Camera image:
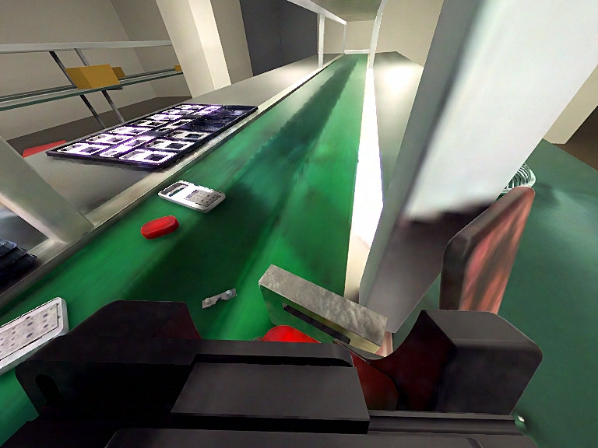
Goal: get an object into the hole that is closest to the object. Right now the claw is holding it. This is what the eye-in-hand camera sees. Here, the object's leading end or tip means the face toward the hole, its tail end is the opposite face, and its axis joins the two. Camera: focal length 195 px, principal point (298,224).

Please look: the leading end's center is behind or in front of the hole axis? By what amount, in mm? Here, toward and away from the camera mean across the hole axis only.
Hard to tell from this view: somewhere between 8 mm in front and 2 mm behind. I'd look again from closer, or from another side.

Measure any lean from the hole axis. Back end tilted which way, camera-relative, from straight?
Toward the camera.

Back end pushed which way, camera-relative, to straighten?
Away from the camera.

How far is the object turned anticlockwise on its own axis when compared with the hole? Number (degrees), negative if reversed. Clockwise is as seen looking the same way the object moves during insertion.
0

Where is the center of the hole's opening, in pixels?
(313,322)

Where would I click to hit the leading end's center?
(307,338)

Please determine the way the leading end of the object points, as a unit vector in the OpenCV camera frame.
[0.45, -0.47, 0.76]

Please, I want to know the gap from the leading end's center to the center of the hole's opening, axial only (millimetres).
12

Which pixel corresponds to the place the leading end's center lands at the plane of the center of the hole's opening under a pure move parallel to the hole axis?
(314,322)
